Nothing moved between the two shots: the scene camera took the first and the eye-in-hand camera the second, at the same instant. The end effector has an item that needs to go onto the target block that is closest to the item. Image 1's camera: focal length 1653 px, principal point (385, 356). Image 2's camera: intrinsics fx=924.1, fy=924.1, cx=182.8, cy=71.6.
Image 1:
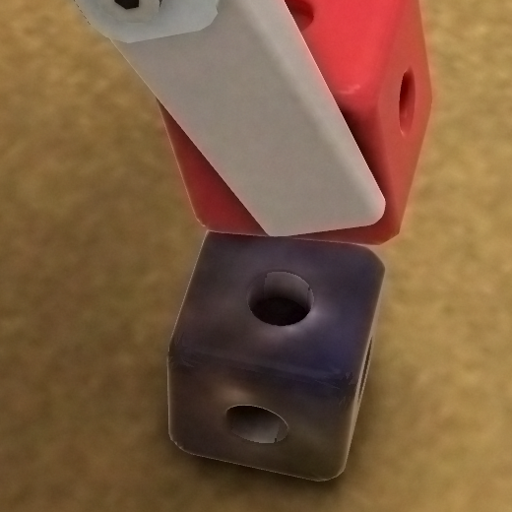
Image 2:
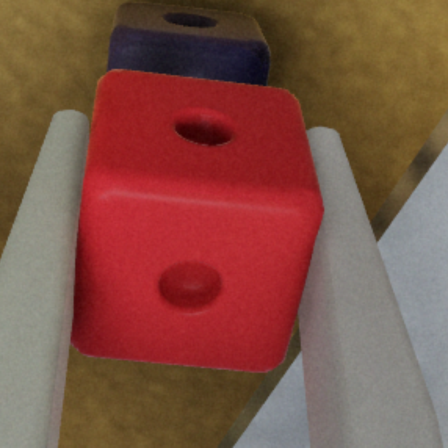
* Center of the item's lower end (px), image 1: (319, 168)
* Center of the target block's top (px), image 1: (280, 296)
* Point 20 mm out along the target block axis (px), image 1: (284, 226)
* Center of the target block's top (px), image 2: (182, 116)
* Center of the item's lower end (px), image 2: (186, 156)
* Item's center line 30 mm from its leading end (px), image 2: (189, 272)
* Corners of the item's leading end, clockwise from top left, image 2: (101, 62), (298, 85), (262, 240), (83, 221)
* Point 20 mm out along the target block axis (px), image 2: (185, 150)
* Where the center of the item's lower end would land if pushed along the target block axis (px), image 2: (182, 94)
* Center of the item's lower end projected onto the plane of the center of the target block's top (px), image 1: (307, 299)

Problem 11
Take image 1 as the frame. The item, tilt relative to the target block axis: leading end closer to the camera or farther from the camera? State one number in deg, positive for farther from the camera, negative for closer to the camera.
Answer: -1

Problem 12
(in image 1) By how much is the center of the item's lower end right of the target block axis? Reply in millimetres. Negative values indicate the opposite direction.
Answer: 5.0

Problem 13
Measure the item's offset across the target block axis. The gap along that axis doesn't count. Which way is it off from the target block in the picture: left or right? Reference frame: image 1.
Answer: Right

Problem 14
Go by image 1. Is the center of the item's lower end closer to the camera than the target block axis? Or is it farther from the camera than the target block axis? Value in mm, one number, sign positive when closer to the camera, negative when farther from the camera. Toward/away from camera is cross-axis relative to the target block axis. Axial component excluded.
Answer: 0.1

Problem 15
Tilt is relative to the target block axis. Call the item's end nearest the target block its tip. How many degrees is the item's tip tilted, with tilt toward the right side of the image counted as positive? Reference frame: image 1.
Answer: 12°

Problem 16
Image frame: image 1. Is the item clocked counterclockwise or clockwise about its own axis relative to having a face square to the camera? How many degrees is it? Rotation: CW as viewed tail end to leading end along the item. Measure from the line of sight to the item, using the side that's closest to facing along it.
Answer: Clockwise, 23°
